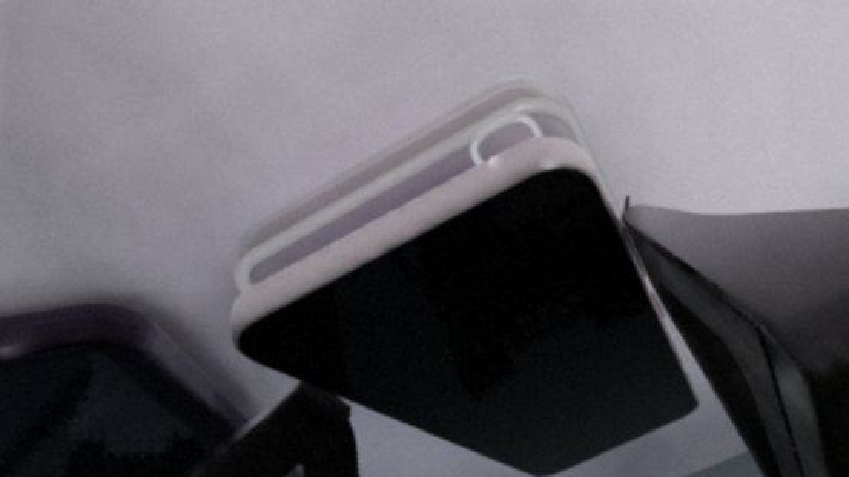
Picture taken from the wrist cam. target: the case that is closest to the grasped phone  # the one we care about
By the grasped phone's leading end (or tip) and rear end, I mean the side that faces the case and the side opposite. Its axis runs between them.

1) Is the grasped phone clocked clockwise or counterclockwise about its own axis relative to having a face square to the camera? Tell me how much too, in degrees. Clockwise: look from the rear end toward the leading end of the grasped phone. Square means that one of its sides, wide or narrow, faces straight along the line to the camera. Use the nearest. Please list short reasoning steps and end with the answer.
Across its leading end, its midline runs from [438, 413] to [655, 309]
Square to the camera, that would run from [424, 403] to [658, 324]
So it's rolled about 14° counterclockwise
Final answer: Counterclockwise, 14°
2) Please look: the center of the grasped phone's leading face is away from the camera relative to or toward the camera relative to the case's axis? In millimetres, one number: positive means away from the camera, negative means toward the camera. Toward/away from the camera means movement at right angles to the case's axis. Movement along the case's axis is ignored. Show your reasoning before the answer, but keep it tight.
Leading end at [544, 362], case at [542, 346]
Gap along the axis ≈ 7.6 mm
Pushed straight on, it lands at [536, 341]
Its miss has a component of 6.8 px toward the camera
Scale that way ≈ 1.73 px/mm
Offset = 6.8 / 1.73 = 3.9 mm
Final answer: -3.9
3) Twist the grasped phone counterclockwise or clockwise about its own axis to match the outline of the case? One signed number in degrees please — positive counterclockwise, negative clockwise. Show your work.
Across its leading end, its midline runs from [438, 413] to [655, 309]
Matched to the case, that would run from [439, 413] to [655, 309]
So it's rolled about 0°
Final answer: 0
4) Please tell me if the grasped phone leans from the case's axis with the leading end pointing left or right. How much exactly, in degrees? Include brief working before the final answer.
Leading end at [544, 362]
10 mm back along its center line: [554, 393]
If it were straight, that would be at [554, 393]
The difference has a component of 0.3 px left
At about 3.66 px/mm, that's 0.3 / 3.66 = 0.1 mm
Its rear end leans asin(0.1 / 10) = 1° that way, so its leading end points right
Final answer: Right, 1°
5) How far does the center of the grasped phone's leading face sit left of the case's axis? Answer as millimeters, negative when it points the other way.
1.1
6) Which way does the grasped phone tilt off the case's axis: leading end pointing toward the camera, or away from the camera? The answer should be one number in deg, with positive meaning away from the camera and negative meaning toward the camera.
-1
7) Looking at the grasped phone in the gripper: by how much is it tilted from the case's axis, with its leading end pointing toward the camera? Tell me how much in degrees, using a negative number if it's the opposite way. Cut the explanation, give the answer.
1
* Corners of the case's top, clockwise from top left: [202, 281], [562, 77], [695, 375], [534, 452]
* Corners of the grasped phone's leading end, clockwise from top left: [209, 303], [564, 112], [692, 389], [536, 460]
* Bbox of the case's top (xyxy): [202, 77, 695, 452]
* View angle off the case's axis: 60°
